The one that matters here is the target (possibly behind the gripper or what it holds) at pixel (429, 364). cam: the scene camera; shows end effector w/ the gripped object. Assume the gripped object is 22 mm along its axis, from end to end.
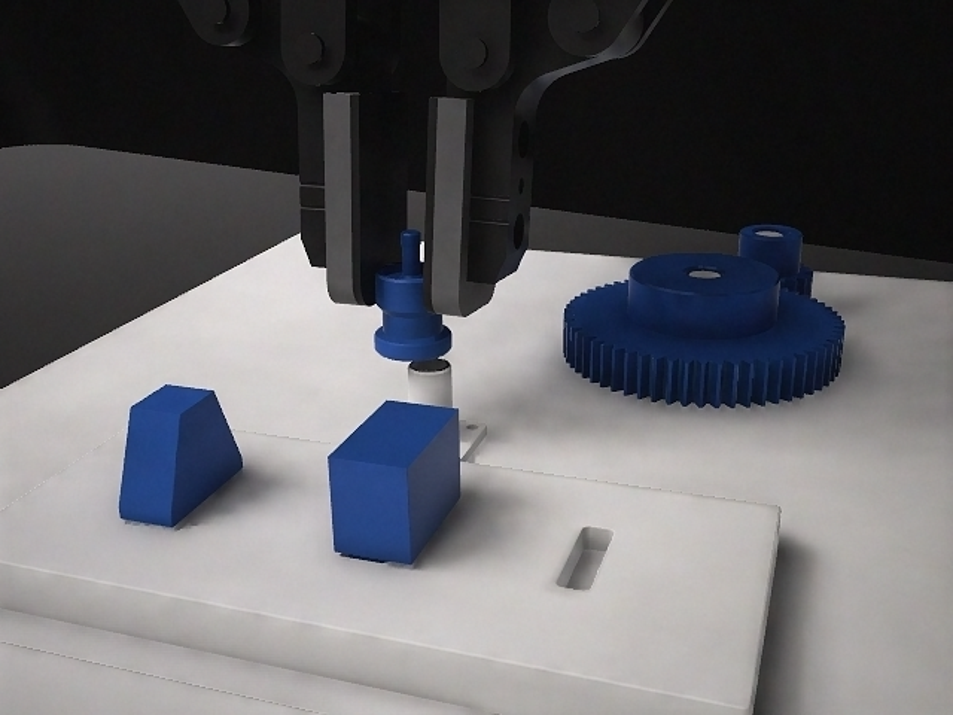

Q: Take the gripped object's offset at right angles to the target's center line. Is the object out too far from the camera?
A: Yes

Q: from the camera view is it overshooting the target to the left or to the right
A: to the left

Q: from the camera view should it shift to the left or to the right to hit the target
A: to the right
